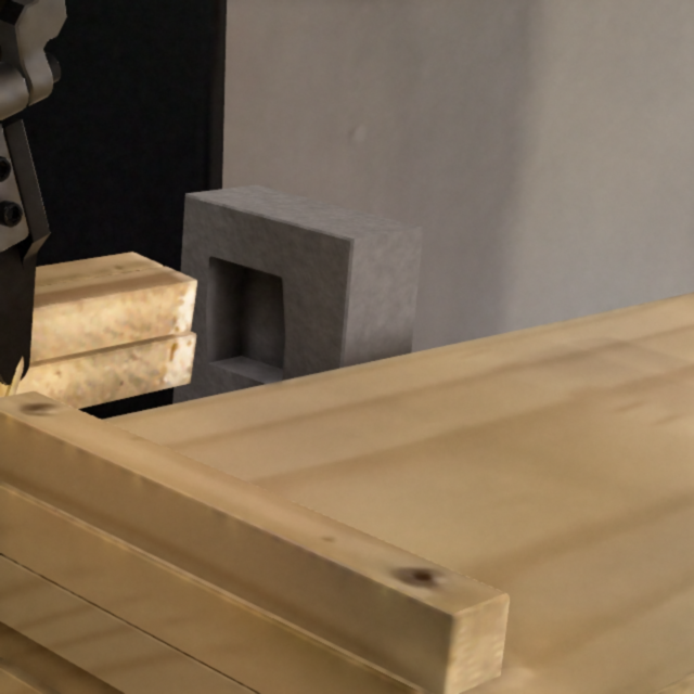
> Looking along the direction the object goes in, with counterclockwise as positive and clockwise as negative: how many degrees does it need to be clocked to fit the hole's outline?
5°
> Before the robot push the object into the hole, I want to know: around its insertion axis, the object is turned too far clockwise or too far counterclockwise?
Too far clockwise
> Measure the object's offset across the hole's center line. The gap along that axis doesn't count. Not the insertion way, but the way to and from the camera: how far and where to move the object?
5.1 mm farther from the camera
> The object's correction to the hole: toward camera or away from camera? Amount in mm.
Away from camera, 5.1 mm.
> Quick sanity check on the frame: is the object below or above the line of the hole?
Above
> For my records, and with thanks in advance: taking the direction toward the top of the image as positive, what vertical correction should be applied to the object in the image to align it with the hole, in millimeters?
-5.4 mm
